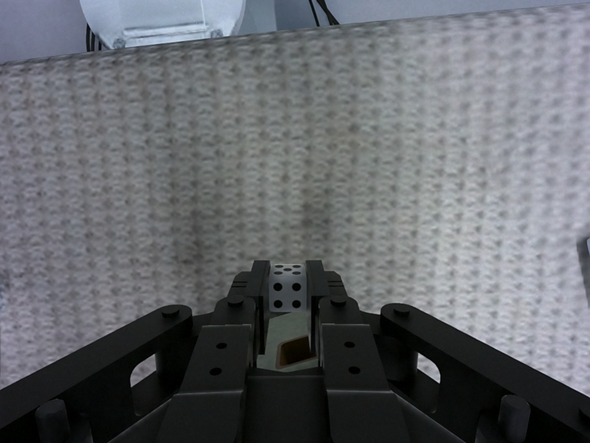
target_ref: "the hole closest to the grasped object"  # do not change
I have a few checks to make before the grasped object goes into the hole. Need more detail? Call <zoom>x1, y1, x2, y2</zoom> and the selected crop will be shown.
<zoom>170, 240, 350, 420</zoom>
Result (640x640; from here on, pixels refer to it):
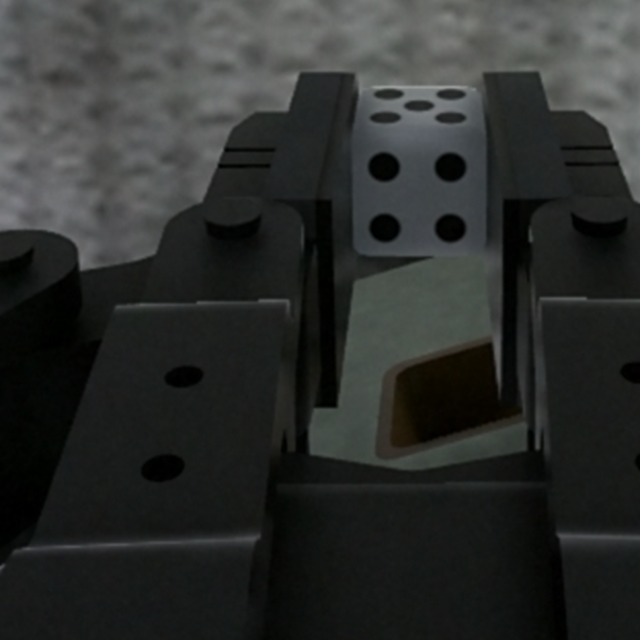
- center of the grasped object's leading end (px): (419, 229)
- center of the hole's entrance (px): (469, 386)
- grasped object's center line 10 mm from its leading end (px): (419, 152)
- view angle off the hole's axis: 63.1 degrees
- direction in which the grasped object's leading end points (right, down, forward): [0.00, 0.97, 0.24]
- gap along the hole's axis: 21 mm
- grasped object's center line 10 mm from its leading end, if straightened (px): (394, 153)
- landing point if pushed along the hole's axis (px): (472, 386)

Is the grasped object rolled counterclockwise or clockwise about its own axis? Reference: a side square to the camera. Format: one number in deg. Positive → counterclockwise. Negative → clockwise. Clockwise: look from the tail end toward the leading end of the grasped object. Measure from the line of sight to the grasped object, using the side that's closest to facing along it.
-1.7

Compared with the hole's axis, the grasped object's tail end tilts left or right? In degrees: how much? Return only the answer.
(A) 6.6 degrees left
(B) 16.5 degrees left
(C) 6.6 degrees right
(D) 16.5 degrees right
D

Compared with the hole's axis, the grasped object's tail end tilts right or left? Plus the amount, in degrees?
right, 16.5 degrees

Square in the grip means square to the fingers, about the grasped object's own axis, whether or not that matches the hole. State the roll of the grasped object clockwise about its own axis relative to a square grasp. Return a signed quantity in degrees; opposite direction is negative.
1.2

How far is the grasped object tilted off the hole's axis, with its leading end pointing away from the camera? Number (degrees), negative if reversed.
7.9

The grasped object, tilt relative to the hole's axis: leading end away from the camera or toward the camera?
away
